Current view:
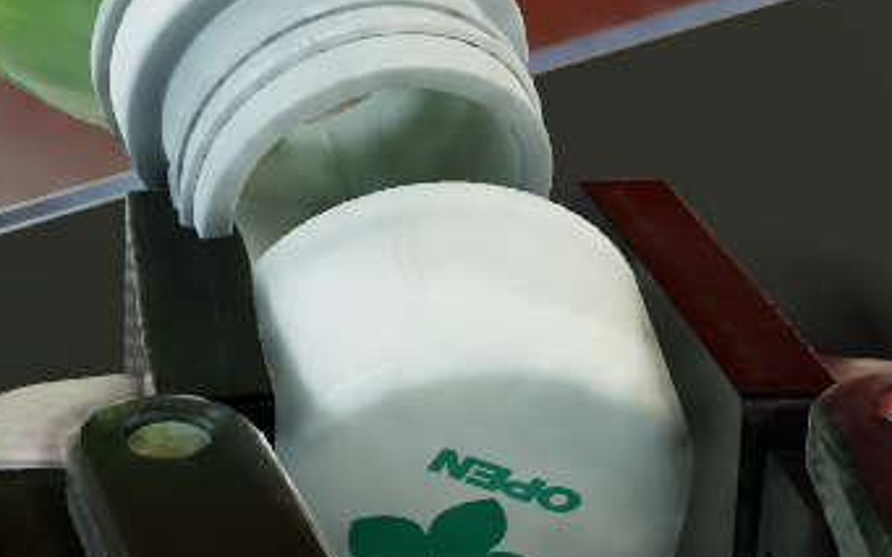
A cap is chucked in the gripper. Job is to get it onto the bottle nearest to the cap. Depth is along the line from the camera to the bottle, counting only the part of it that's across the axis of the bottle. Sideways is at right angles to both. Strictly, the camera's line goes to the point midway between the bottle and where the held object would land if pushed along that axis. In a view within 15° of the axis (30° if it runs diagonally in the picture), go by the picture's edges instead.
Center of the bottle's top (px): (379, 209)
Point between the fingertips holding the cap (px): (391, 306)
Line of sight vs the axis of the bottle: 46°
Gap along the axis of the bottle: 5 mm
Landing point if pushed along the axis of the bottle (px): (403, 286)
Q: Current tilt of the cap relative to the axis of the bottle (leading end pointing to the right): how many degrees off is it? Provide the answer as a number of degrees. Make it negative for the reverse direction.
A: 7
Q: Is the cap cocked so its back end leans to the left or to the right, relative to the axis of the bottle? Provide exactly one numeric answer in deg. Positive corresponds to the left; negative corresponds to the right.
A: 7
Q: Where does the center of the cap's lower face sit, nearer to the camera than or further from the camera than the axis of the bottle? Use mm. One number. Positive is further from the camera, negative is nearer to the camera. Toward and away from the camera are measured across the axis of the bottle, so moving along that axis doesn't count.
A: 8
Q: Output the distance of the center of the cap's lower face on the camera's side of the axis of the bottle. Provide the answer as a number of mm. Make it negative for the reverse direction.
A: -8
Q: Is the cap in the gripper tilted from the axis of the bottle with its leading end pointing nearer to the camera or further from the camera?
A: Further
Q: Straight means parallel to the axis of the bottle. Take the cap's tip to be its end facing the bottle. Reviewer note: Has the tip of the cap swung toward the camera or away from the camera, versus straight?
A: The tip has swung 4° away from the camera.
